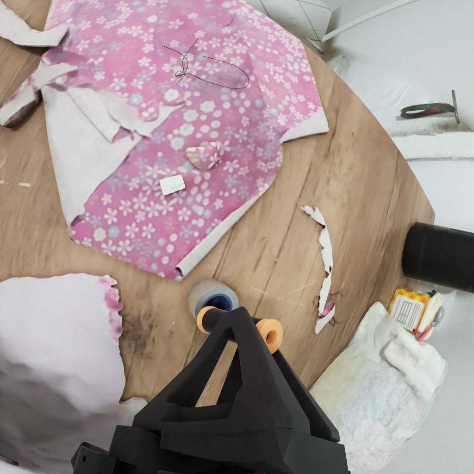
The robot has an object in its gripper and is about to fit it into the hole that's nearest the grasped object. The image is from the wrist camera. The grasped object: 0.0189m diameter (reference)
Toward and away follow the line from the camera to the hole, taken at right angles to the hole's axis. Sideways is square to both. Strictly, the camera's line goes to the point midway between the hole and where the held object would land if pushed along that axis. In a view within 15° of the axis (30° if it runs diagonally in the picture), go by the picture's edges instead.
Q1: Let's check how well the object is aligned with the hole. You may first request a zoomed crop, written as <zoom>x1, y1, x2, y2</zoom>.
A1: <zoom>140, 270, 270, 400</zoom>
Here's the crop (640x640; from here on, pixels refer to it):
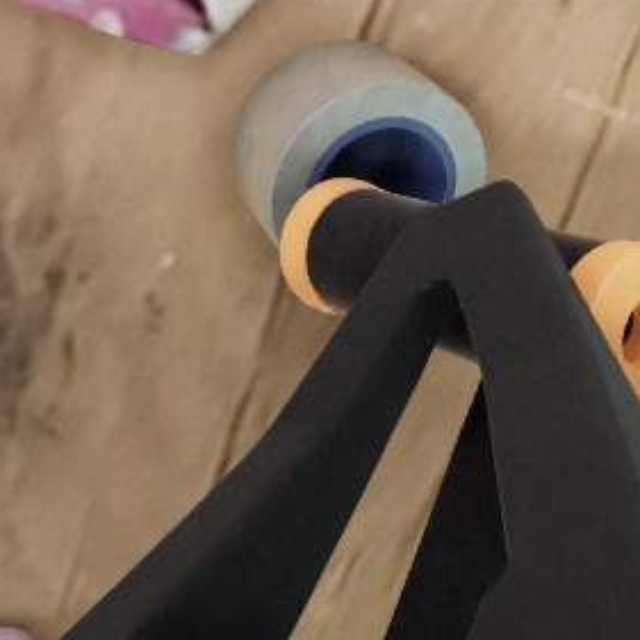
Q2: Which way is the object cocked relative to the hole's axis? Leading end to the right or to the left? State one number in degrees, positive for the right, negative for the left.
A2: -19
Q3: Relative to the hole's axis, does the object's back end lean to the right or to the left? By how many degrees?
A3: right, 19°
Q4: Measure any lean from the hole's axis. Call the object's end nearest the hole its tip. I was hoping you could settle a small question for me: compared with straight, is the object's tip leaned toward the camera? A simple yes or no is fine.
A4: No
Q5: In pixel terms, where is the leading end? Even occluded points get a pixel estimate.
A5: (337, 243)
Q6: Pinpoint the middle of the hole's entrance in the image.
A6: (382, 192)
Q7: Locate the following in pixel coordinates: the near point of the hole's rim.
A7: (344, 146)
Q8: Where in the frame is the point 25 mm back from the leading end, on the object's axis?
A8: (451, 279)
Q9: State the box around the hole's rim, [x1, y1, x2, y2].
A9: [316, 127, 446, 254]
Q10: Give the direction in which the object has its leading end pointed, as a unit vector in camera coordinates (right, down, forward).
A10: [-0.65, 0.10, 0.75]
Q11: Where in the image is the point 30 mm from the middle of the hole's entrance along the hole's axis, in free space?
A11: (477, 289)
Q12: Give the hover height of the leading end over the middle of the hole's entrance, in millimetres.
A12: 7 mm
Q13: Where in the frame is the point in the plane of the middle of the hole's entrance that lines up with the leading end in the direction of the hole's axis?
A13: (320, 222)
